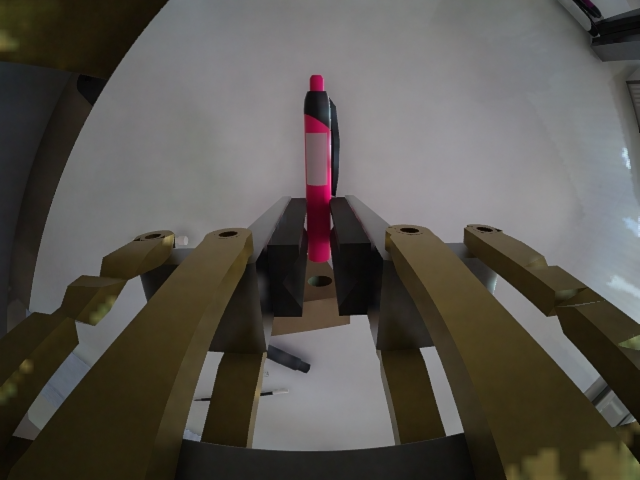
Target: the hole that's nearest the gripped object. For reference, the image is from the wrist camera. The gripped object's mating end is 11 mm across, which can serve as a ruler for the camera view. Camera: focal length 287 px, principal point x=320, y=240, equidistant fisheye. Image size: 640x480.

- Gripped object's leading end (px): x=319, y=256
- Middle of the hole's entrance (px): x=320, y=280
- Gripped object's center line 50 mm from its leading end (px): x=317, y=153
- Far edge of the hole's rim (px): x=319, y=275
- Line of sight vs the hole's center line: 63.1 degrees
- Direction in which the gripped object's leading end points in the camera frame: [0.01, 0.90, 0.43]
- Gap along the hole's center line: 14 mm
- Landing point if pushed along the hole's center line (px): x=320, y=282
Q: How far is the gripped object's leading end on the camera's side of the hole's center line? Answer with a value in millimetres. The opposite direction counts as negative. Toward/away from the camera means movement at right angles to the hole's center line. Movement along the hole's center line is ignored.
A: 2
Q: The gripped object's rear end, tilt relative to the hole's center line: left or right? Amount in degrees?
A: Right, 0.9 degrees
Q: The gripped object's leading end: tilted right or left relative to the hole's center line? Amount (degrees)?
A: Left, 0.9 degrees
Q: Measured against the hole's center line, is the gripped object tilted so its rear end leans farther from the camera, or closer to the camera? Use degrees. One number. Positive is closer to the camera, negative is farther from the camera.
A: 6.5
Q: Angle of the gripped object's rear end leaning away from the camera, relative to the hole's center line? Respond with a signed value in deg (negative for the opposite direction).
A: -6.5
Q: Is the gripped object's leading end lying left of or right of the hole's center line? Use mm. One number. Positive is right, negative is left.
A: 0
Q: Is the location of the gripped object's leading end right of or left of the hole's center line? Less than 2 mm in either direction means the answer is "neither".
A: neither
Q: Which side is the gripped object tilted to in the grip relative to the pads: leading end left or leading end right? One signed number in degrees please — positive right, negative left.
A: -0.2
